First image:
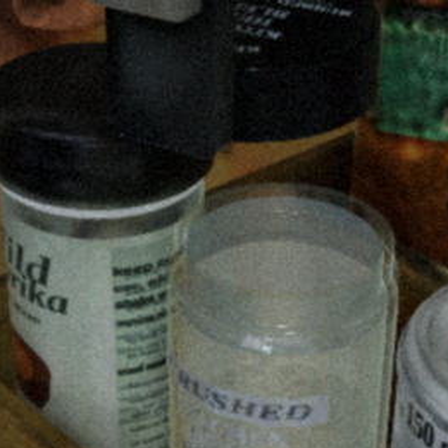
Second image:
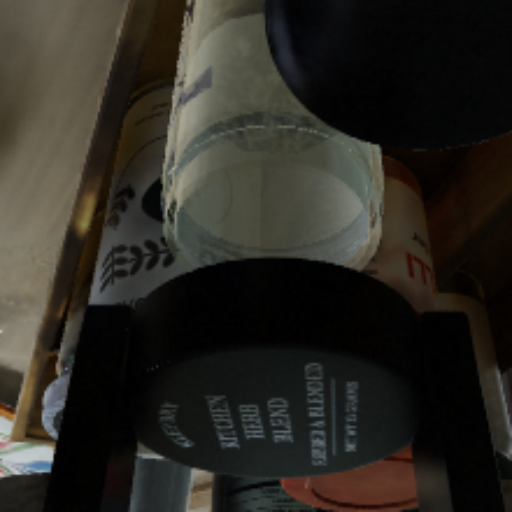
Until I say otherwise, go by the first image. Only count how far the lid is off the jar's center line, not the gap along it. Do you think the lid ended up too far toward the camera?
No
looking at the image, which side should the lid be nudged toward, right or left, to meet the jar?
right
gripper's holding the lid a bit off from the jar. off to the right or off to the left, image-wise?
to the left
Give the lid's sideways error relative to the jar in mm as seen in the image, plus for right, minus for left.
-7.6 mm
